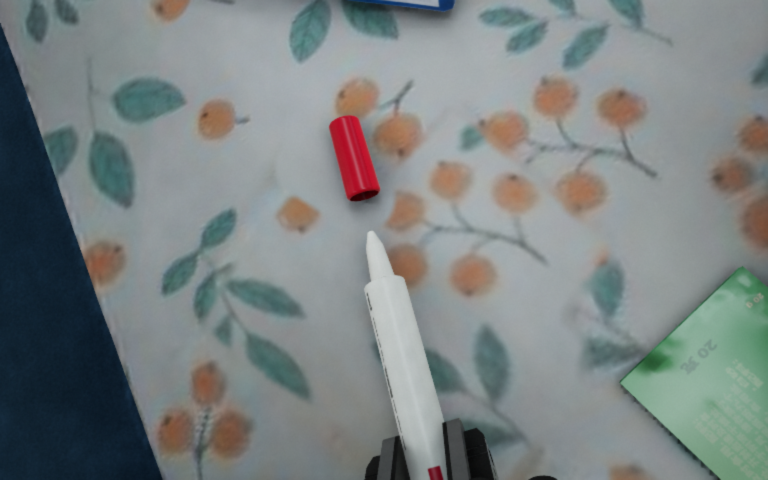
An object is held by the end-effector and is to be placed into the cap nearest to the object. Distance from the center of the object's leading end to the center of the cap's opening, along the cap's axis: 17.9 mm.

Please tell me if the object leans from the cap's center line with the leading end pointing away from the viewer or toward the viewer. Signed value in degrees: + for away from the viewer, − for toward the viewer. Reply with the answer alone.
16
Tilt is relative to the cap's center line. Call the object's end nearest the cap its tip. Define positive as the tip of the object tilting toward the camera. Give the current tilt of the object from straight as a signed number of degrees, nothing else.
-16
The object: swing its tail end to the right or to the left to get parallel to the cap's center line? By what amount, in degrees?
1 degree right
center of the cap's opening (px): (364, 195)
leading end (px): (370, 232)
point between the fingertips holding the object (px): (430, 461)
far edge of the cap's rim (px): (365, 199)
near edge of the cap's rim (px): (363, 191)
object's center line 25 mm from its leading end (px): (383, 282)
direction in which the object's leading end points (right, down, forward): [-0.24, -0.87, 0.44]
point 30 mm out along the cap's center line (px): (381, 257)
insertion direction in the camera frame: [-0.27, -0.95, 0.18]
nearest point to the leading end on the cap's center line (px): (374, 232)
